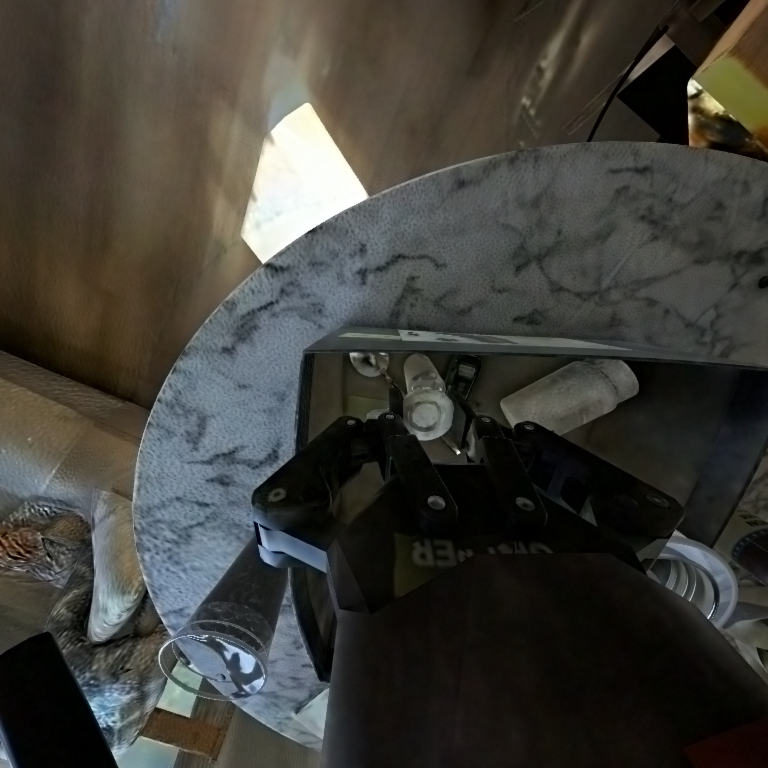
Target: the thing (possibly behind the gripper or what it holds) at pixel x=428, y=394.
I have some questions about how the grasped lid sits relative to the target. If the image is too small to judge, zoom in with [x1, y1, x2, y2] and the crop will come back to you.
[360, 350, 460, 450]
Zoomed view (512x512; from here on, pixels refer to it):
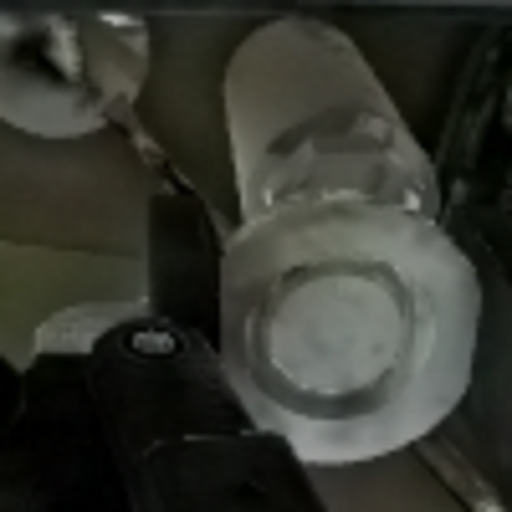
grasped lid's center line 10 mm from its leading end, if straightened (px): [331, 323]
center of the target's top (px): [348, 227]
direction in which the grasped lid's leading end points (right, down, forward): [-0.01, -0.38, 0.93]
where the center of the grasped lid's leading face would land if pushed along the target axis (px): [308, 244]
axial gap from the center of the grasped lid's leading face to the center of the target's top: 16.6 mm
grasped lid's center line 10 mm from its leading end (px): [335, 329]
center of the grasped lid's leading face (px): [322, 291]
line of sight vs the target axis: 21°
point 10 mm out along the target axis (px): [358, 253]
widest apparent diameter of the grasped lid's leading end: 226 px
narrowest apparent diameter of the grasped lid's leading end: 197 px
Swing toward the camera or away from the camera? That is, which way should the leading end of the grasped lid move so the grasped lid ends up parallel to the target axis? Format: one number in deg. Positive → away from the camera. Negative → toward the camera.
5
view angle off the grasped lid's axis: 29°
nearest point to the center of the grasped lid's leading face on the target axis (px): [366, 273]
